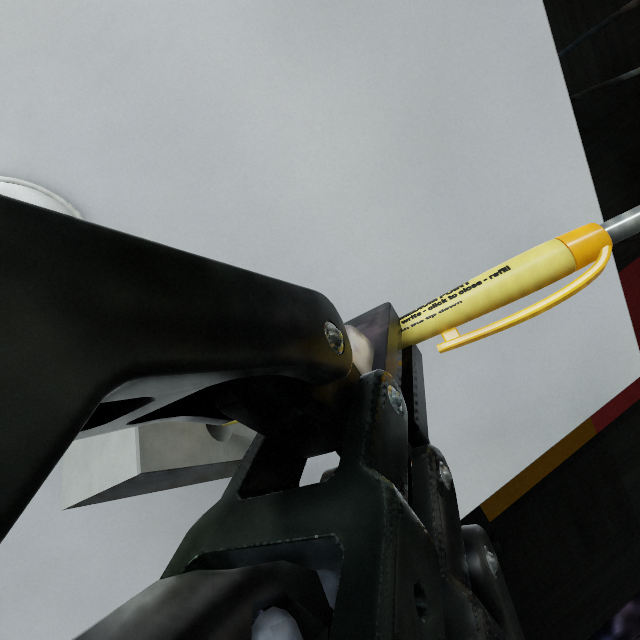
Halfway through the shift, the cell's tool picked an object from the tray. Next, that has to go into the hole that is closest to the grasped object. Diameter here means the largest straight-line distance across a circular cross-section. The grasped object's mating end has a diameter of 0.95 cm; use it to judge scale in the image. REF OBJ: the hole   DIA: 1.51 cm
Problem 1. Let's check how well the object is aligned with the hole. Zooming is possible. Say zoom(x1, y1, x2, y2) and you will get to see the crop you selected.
zoom(150, 370, 250, 470)
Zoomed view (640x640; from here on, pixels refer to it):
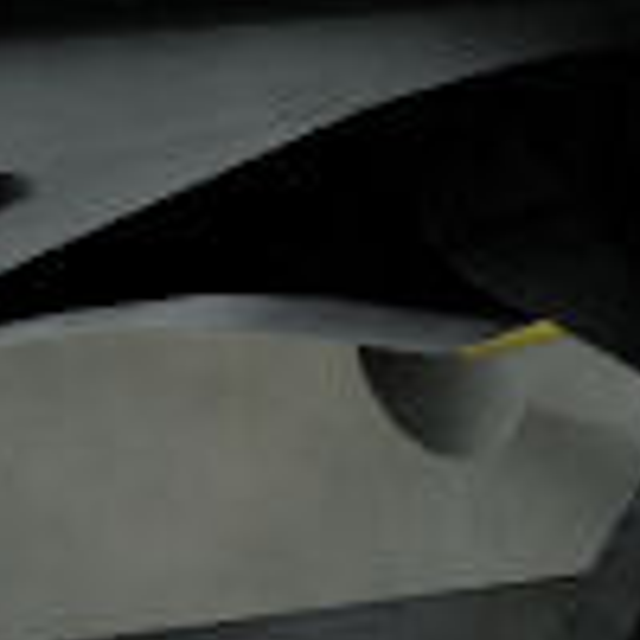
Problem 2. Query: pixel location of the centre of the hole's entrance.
(444, 333)
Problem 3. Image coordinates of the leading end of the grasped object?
(460, 326)
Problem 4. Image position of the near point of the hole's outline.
(362, 373)
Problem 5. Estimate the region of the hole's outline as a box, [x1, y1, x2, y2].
[350, 216, 531, 458]
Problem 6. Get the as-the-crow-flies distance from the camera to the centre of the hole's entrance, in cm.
13.8 cm
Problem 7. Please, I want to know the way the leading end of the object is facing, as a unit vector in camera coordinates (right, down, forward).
[-0.83, 0.46, 0.32]
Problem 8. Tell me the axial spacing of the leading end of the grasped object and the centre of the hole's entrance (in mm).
4.8
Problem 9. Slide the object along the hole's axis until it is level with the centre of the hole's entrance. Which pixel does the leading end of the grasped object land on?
(399, 355)
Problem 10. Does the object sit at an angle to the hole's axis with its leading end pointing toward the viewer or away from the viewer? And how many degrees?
1 degree away
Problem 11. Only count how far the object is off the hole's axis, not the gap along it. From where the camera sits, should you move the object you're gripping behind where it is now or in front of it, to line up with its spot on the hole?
Behind
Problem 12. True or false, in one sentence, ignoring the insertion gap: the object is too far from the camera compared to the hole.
False, it is not too far from the camera.
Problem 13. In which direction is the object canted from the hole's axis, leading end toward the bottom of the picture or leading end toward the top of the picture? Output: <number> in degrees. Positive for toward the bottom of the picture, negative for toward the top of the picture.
0
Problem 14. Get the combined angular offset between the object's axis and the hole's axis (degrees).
1
